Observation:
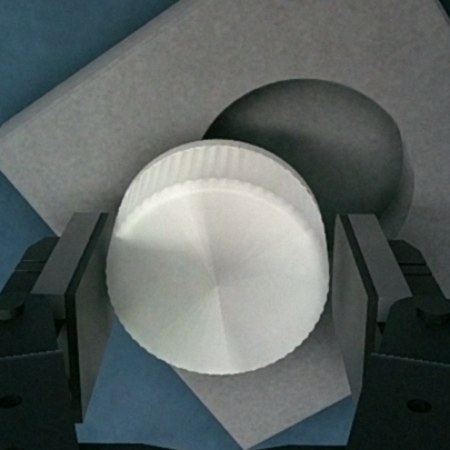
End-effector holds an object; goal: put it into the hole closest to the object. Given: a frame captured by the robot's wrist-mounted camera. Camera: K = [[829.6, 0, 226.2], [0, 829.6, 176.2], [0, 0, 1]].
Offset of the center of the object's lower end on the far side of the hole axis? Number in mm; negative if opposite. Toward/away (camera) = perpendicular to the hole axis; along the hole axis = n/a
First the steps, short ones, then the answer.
Leading end at (220, 235), hole at (302, 187)
Gap along the axis ≈ 3.1 mm
Pushed straight in, it lands at (220, 228)
Its miss has a component of 35.5 px away from the camera
Scale that way ≈ 4.52 px/mm
Offset = 35.5 / 4.52 = 7.9 mm
Answer: 7.9
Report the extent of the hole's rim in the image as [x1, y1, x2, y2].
[190, 78, 414, 284]
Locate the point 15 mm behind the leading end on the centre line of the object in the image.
(218, 274)
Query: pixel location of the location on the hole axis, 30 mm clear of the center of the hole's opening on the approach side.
(316, 263)
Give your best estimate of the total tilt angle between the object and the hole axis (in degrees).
1 degree
